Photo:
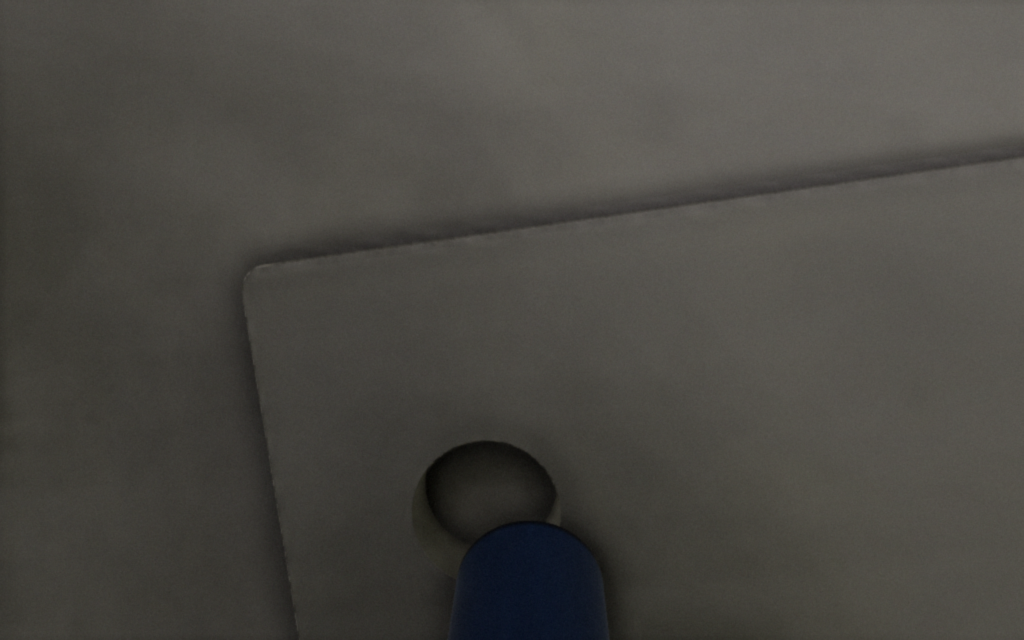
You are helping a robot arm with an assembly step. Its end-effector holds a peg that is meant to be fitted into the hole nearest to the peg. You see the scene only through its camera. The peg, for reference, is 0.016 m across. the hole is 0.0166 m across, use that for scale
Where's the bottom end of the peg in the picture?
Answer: [529, 584]
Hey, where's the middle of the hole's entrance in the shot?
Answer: [486, 513]
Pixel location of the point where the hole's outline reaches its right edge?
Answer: [560, 519]
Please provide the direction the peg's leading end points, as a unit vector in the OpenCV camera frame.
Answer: [0.03, -0.28, 0.96]
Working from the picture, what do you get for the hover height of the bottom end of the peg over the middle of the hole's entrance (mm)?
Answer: 5.0 mm
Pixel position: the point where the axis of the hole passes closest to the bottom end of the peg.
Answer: [484, 526]
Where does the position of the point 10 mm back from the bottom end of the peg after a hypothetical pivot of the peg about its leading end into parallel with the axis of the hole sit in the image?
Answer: [529, 620]
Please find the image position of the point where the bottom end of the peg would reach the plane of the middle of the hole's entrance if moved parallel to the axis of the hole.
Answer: [529, 568]
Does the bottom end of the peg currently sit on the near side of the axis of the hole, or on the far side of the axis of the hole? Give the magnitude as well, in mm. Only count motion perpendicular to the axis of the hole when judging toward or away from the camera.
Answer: far side, 6.1 mm
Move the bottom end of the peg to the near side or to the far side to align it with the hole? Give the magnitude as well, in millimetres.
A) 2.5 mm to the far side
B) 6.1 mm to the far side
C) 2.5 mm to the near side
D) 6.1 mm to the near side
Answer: D
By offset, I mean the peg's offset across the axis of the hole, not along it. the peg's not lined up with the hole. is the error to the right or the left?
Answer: to the right
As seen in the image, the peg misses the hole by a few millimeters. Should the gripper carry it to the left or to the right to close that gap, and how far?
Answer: To the left, 5.4 mm
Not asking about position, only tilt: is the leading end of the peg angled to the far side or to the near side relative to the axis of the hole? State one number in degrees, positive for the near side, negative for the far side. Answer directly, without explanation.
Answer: 11
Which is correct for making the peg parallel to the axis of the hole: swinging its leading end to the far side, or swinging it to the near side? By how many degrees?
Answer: far side, 11°
